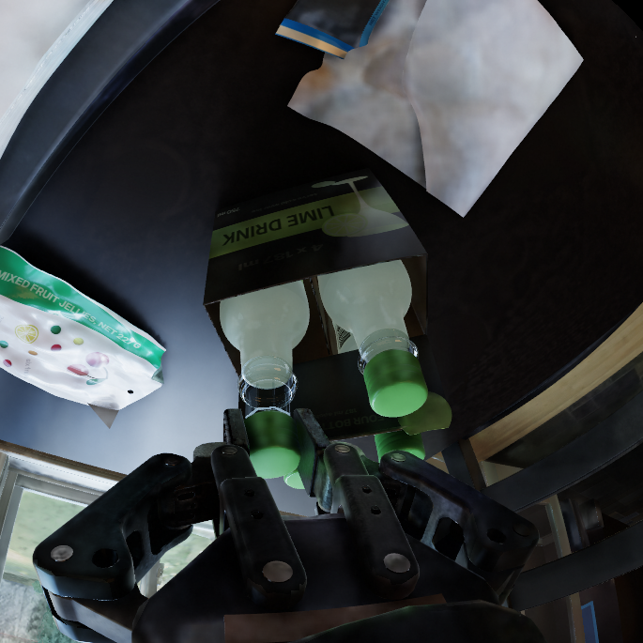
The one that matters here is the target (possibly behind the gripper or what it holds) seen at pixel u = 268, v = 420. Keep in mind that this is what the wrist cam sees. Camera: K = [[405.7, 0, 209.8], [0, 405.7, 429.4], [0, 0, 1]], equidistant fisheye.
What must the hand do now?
Swing the held cap's rear end 4.7° to the left and 4.1° away from the viewer, pivoting on its leading end. Then guide it straight on.
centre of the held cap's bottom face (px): [267, 429]
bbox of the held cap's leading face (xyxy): [237, 409, 296, 446]
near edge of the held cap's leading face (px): [266, 409]
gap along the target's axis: 0.4 cm
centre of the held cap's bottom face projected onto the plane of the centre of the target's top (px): [267, 420]
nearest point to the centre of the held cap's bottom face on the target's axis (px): [268, 428]
